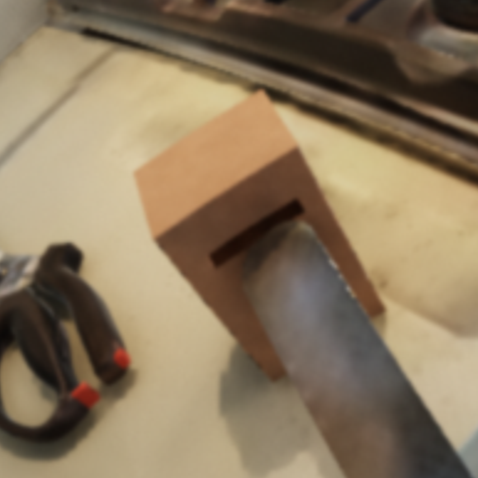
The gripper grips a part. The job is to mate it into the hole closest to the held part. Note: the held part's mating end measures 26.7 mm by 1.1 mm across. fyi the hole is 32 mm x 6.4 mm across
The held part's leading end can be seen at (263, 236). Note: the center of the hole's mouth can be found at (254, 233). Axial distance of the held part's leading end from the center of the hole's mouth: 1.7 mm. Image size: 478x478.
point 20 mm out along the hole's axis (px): (273, 271)
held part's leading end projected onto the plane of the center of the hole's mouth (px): (262, 233)
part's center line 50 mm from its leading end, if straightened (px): (319, 343)
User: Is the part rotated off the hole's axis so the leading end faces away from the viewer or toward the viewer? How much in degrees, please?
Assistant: toward, 11°
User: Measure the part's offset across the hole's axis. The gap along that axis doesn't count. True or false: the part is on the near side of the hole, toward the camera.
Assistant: False
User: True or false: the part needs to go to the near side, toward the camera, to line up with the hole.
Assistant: True
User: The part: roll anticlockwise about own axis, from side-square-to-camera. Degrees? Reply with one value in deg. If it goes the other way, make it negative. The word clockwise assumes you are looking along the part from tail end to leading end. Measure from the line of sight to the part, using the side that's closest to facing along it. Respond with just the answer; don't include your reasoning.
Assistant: 16
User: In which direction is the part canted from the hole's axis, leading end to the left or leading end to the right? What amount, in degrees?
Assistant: left, 3°
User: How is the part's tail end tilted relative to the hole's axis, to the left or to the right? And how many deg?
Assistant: right, 3°
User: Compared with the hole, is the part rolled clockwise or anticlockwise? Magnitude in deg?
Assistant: anticlockwise, 14°
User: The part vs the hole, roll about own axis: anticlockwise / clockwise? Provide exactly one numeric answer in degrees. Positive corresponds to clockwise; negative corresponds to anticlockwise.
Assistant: -14
